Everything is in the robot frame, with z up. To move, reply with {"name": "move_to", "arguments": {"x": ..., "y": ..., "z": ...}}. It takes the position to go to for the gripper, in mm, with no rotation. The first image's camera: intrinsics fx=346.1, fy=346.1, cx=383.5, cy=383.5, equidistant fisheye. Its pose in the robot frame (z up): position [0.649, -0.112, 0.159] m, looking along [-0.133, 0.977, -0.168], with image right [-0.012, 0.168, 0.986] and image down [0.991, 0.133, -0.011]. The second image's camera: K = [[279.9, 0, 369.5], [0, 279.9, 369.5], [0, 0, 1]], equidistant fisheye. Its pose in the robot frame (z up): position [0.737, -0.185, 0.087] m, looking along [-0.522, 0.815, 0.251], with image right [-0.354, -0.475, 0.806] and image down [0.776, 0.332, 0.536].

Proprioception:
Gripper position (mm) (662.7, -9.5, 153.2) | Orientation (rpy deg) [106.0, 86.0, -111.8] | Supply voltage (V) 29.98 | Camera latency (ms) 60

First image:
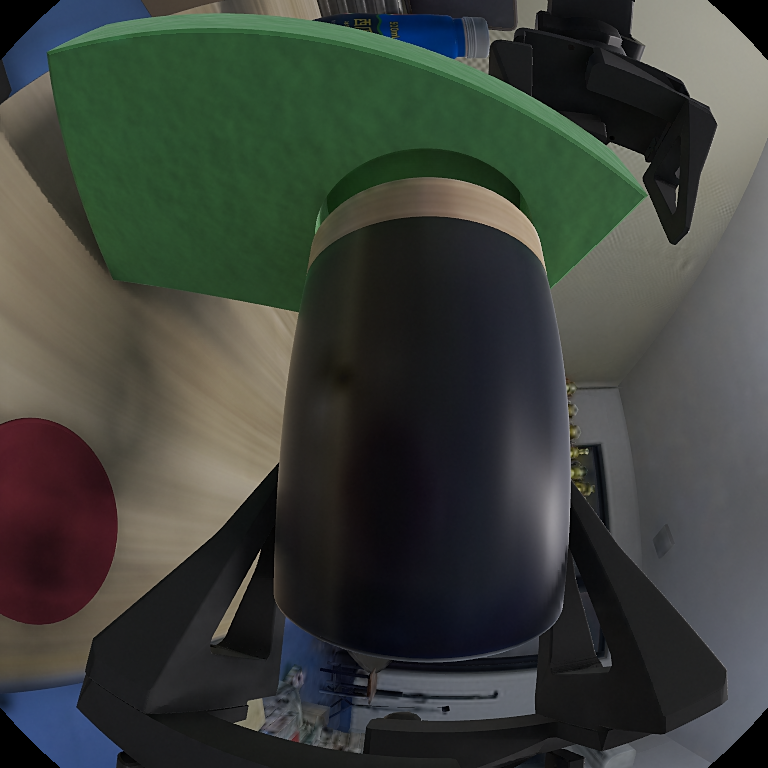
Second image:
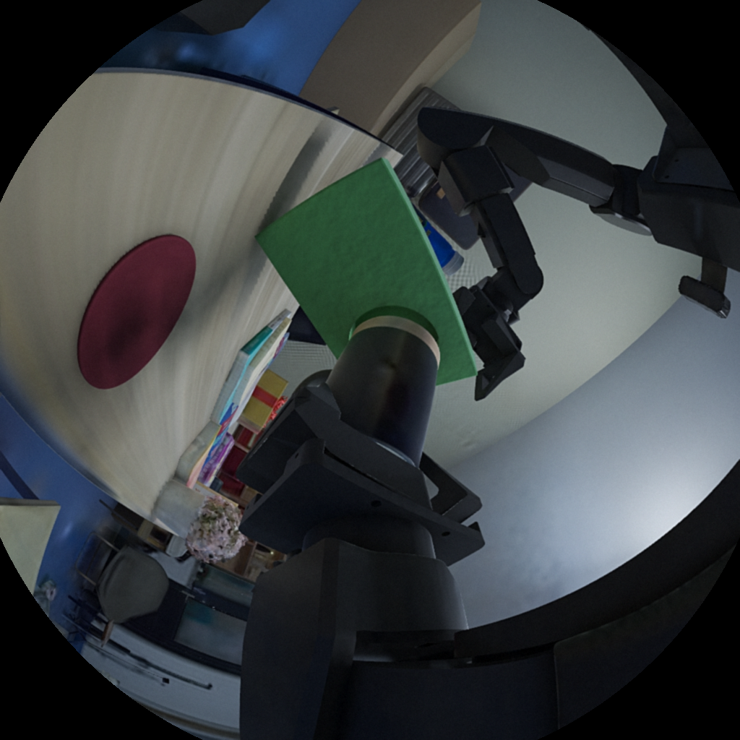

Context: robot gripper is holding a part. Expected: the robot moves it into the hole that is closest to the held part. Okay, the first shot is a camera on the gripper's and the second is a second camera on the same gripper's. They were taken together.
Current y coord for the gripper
-9.5
